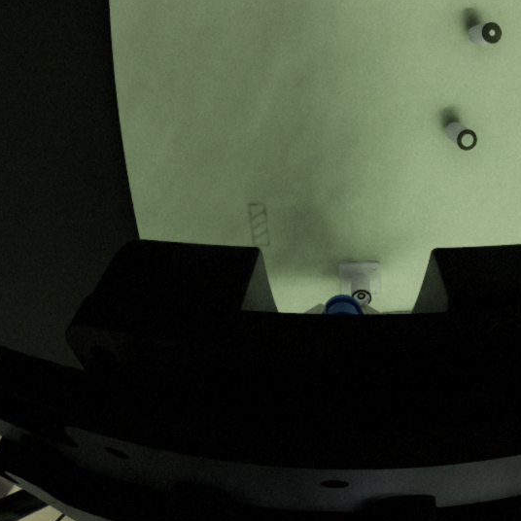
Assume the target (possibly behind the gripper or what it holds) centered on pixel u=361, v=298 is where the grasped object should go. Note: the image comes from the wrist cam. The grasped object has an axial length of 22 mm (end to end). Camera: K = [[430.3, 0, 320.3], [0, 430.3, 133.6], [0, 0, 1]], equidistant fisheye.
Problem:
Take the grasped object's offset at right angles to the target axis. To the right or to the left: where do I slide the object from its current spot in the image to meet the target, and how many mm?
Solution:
To the right, 7.7 mm
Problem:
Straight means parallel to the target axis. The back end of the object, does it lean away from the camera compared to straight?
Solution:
No
